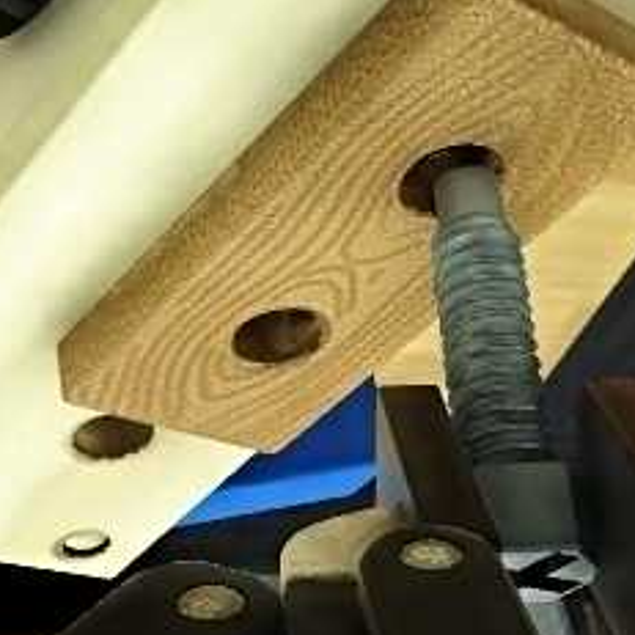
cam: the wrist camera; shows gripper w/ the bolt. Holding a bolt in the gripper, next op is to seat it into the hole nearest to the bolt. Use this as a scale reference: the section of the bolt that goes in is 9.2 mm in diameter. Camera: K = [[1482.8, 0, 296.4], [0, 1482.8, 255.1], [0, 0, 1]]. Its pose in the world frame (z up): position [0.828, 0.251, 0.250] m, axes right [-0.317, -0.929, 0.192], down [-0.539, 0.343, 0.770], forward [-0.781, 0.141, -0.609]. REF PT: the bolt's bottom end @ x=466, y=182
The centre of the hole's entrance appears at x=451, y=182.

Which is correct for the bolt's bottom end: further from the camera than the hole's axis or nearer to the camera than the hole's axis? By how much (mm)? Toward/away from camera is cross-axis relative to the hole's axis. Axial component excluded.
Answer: nearer, 1 mm
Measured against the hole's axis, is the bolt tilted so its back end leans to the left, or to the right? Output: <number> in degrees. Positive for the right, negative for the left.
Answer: -10
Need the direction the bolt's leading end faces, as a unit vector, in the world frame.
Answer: [0.06, -0.17, -0.98]
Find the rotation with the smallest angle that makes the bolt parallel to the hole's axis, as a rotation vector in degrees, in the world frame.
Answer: [10, 3, 0]
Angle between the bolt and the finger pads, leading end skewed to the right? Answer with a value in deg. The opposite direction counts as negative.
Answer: 0
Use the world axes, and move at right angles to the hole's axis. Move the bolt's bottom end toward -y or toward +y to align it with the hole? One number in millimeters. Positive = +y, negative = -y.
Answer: 2
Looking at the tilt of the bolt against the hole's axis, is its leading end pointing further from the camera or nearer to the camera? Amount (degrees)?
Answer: nearer, 4°
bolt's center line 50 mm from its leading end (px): x=518, y=559
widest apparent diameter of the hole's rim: 103 px
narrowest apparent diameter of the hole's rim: 64 px
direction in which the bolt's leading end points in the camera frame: [-0.05, -0.85, 0.53]
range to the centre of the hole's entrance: 19.1 cm
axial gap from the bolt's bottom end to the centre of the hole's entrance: 2 mm
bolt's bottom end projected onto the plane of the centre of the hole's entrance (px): x=463, y=173
